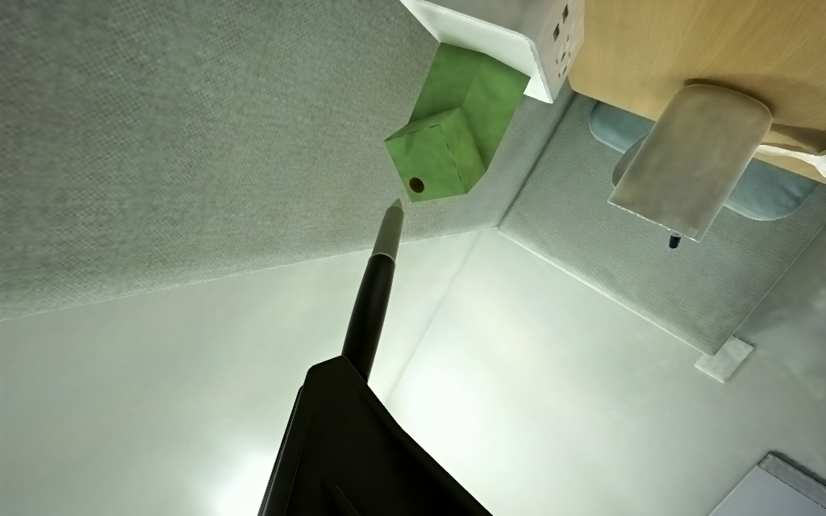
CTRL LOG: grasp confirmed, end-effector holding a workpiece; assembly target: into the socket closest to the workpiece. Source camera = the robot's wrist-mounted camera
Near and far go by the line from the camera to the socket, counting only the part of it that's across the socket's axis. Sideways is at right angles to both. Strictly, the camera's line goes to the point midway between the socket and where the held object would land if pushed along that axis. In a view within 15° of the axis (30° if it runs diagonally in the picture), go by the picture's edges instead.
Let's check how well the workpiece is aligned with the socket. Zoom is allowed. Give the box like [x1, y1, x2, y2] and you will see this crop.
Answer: [350, 160, 450, 260]
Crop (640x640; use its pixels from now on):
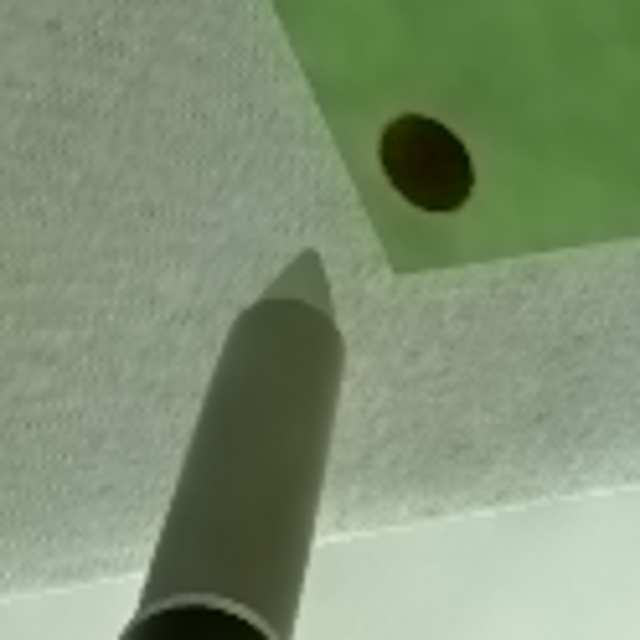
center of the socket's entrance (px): (426, 164)
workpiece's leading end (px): (309, 258)
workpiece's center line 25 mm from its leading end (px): (276, 386)
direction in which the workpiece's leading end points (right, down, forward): [0.08, -0.53, 0.84]
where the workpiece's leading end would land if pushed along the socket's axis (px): (404, 171)
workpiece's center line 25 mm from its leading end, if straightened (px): (151, 403)

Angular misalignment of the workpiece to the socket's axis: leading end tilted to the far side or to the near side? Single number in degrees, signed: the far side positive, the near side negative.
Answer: 24

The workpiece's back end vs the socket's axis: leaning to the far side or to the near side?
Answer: near side

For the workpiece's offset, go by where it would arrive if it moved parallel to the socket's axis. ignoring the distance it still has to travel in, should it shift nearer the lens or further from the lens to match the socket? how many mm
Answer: nearer the lens, 3 mm

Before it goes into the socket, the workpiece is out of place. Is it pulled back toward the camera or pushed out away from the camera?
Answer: Pushed out
